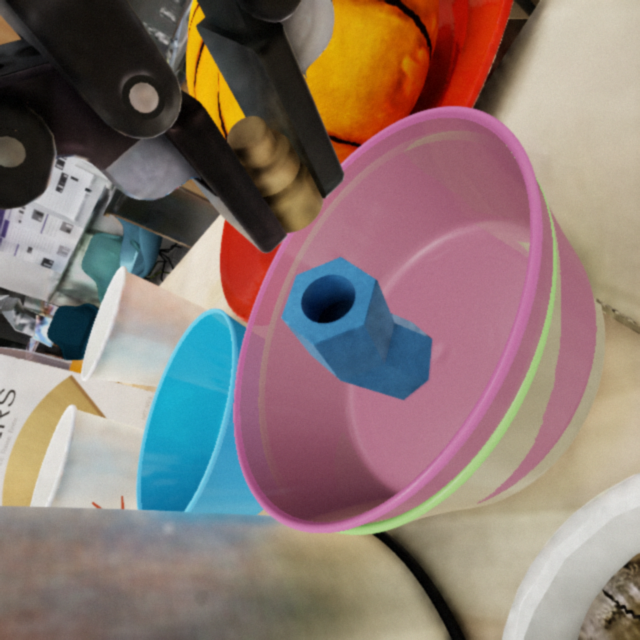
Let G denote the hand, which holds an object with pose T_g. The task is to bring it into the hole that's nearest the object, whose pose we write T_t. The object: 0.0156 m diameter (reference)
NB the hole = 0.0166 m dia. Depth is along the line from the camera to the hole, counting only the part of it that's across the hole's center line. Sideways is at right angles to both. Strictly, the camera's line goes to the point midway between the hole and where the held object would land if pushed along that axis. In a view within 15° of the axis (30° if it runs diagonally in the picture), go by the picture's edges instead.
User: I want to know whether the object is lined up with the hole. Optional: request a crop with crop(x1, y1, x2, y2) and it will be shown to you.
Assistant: crop(120, 50, 470, 400)
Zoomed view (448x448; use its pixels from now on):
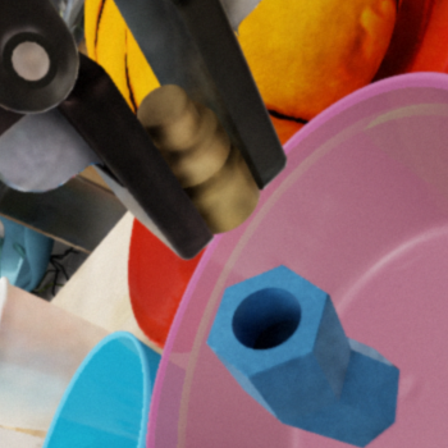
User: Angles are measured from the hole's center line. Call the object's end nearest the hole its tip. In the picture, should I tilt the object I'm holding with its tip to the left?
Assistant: Yes
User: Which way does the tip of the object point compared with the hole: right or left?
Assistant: Right
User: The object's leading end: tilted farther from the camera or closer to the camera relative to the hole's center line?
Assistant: Farther
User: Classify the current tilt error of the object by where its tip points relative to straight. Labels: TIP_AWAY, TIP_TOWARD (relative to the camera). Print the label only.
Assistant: TIP_AWAY
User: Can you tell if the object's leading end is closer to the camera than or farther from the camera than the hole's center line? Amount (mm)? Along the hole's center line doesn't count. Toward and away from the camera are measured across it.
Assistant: Farther, 4.0 mm
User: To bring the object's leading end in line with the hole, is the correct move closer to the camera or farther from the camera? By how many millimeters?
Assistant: Closer, 4.0 mm
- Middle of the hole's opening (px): [266, 317]
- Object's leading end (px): [222, 200]
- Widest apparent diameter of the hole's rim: 73 px
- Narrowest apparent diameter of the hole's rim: 58 px
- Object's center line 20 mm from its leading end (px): [173, 123]
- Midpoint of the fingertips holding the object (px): [209, 193]
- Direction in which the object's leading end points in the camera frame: [0.33, 0.40, 0.86]
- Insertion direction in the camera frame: [0.33, 0.49, 0.81]
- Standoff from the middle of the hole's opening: 32.3 mm
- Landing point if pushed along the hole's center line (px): [274, 296]
